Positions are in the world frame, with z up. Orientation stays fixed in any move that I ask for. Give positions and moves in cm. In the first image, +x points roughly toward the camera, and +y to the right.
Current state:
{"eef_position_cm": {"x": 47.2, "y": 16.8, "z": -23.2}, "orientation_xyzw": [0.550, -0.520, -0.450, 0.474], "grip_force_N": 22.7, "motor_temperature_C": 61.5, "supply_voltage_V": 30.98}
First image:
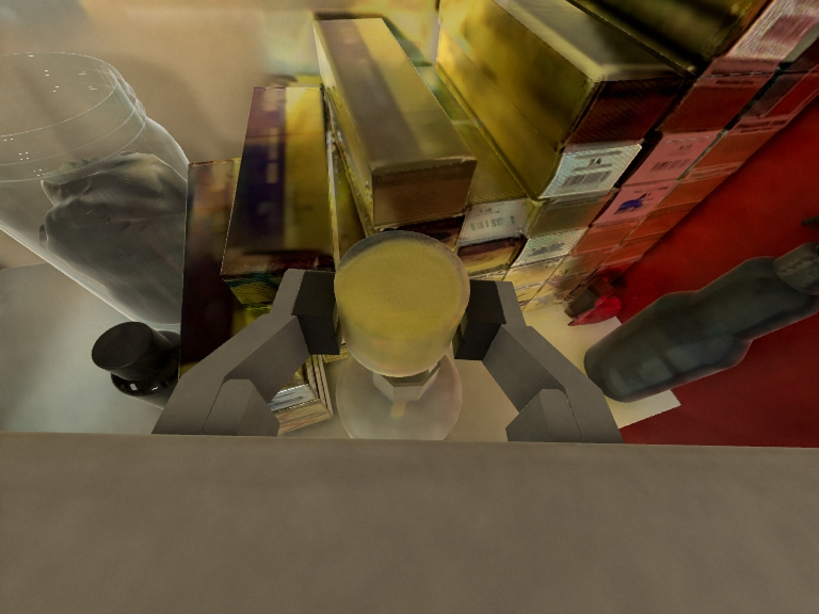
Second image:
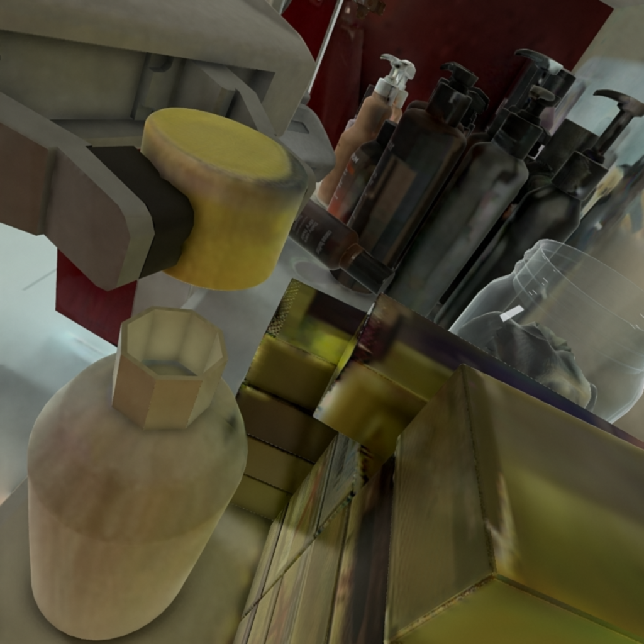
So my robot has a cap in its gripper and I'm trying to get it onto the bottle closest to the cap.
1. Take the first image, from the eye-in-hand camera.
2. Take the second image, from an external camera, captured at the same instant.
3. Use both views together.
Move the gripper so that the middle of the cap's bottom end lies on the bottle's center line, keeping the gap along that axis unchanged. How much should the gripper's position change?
{"x": -0.3, "y": 0.5, "z": 0.0}
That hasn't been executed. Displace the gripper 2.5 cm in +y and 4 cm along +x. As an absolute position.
{"x": 51.2, "y": 19.3, "z": -23.2}
